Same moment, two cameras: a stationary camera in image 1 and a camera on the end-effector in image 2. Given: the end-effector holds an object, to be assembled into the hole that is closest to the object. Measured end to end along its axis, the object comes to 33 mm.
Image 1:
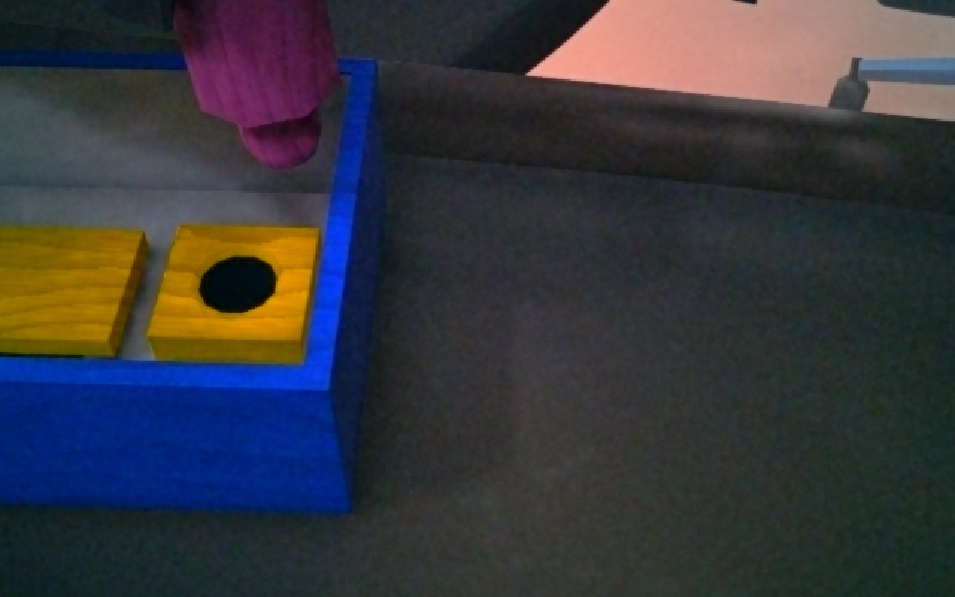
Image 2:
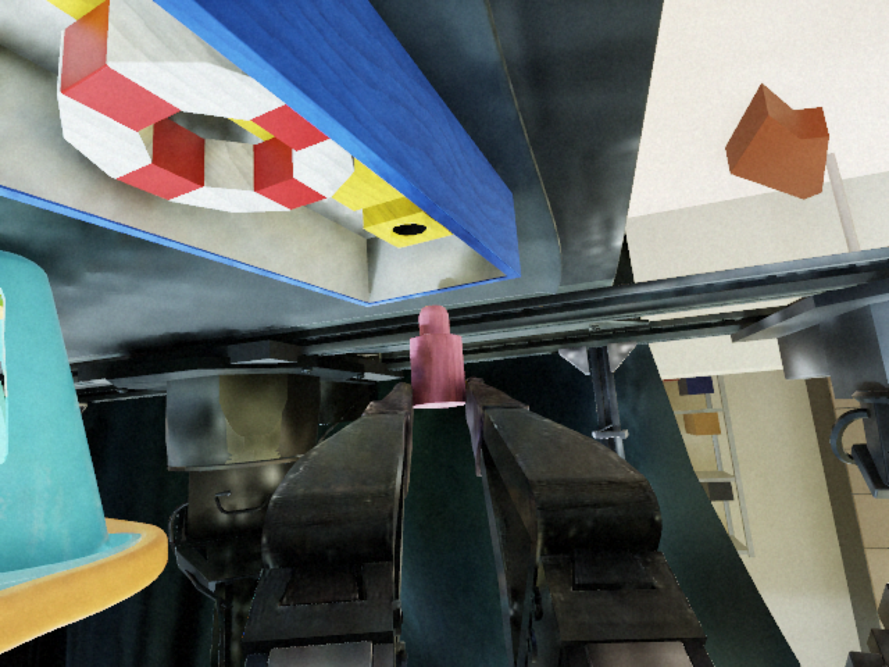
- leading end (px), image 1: (287, 150)
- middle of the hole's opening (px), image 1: (237, 279)
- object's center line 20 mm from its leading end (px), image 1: (253, 18)
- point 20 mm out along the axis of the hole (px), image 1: (212, 181)
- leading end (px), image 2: (433, 308)
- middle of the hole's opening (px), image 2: (409, 232)
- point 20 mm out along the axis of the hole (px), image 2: (413, 290)
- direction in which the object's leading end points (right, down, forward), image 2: [-0.07, -0.97, 0.25]
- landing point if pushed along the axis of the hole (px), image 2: (428, 240)
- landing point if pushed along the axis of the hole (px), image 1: (308, 273)

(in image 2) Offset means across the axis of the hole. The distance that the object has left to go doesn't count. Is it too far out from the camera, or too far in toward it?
Too far out from the camera, 8.6 mm.

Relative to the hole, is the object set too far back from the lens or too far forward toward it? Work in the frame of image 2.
Too far back from the lens, 8.6 mm.

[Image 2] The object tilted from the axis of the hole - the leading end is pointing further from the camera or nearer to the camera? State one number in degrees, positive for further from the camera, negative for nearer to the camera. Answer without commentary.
4

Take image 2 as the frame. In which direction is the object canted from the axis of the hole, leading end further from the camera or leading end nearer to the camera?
further

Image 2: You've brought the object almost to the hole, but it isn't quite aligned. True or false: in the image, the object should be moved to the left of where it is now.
True

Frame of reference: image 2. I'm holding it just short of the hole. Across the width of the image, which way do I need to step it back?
To the left.

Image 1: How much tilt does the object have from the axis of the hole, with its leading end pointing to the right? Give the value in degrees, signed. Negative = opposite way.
3

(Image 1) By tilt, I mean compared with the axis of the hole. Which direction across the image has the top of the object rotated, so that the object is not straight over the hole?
Left
